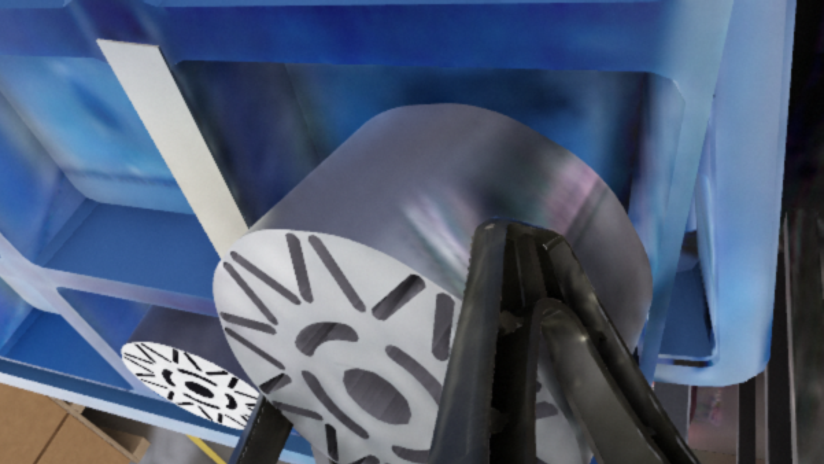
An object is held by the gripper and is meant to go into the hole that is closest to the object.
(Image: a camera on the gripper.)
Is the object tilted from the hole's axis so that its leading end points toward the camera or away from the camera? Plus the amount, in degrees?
6° away
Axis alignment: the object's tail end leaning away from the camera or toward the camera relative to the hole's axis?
Toward
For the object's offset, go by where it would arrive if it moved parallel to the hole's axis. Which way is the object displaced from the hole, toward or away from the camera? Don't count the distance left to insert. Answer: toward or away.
toward
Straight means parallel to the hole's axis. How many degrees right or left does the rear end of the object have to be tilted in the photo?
13° right.
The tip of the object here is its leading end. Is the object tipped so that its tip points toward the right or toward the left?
Its tip points toward the right.
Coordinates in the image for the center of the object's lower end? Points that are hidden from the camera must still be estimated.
(473, 258)
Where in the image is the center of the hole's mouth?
(425, 235)
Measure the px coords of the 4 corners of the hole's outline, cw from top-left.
(160, 58), (692, 71), (638, 377), (296, 314)
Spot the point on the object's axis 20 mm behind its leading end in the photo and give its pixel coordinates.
(430, 320)
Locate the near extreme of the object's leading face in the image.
(532, 126)
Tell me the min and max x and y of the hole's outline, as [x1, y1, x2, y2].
[160, 58, 692, 377]
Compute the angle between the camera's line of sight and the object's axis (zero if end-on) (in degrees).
48
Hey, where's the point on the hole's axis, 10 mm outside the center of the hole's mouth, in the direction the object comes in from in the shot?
(413, 266)
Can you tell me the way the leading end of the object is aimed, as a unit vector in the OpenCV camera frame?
[0.51, -0.60, 0.61]
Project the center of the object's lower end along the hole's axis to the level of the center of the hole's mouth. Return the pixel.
(487, 214)
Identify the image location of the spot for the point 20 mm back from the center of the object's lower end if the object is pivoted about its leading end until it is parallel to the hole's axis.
(448, 335)
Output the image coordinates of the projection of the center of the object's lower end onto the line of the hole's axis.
(409, 276)
